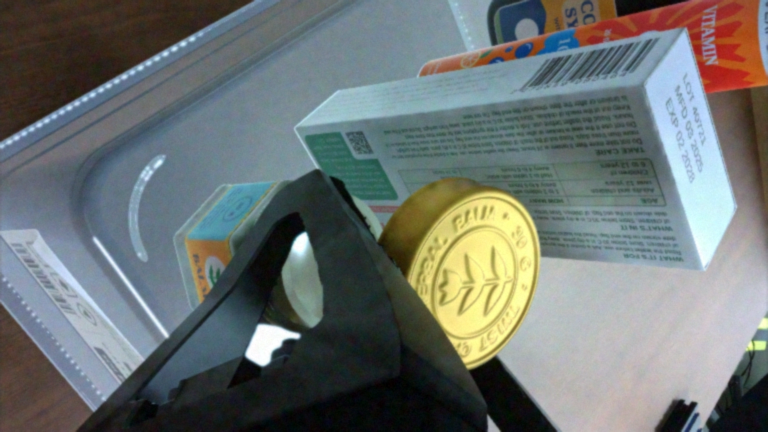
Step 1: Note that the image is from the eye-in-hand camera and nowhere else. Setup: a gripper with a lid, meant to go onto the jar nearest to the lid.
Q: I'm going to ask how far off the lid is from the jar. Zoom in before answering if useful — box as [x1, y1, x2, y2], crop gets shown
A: [230, 22, 640, 432]
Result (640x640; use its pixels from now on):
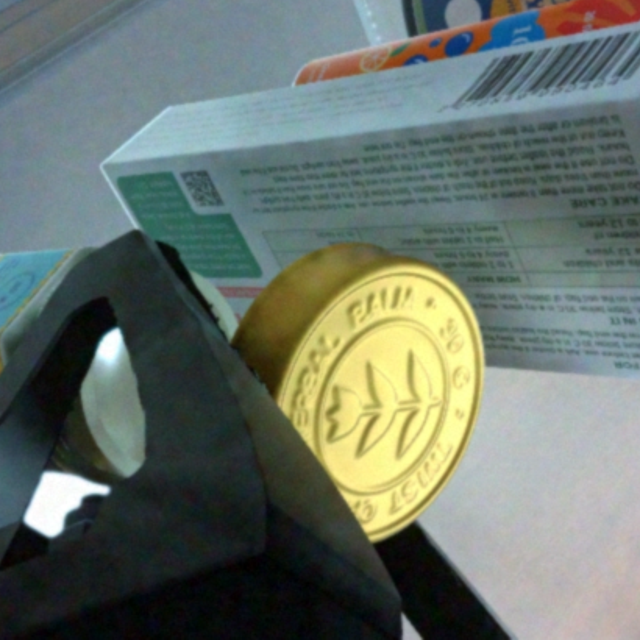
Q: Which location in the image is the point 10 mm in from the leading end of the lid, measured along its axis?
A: (384, 406)
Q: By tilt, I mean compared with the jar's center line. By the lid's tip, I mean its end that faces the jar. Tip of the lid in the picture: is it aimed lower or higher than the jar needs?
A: higher
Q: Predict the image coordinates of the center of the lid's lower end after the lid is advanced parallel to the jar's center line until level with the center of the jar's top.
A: (165, 374)
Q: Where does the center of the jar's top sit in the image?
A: (169, 373)
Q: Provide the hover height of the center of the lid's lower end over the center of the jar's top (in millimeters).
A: 35.6 mm
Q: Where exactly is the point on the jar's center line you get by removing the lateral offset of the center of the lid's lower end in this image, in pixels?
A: (337, 385)
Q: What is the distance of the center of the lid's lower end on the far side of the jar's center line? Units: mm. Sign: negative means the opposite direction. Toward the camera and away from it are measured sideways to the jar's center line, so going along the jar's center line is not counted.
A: -0.8
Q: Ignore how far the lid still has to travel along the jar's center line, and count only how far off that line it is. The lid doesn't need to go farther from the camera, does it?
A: Yes, it does.
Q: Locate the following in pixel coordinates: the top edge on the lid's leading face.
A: (365, 242)
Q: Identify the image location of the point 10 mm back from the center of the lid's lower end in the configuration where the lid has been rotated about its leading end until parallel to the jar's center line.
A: (392, 390)
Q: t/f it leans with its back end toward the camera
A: true
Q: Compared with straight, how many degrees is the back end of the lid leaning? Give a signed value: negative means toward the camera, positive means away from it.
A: -7°
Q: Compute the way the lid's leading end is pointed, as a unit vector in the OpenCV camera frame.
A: [-0.58, -0.20, 0.79]
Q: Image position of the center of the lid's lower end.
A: (333, 386)
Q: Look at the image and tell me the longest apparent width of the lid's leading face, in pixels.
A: 294 px
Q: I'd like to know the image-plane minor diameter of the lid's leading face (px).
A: 210 px
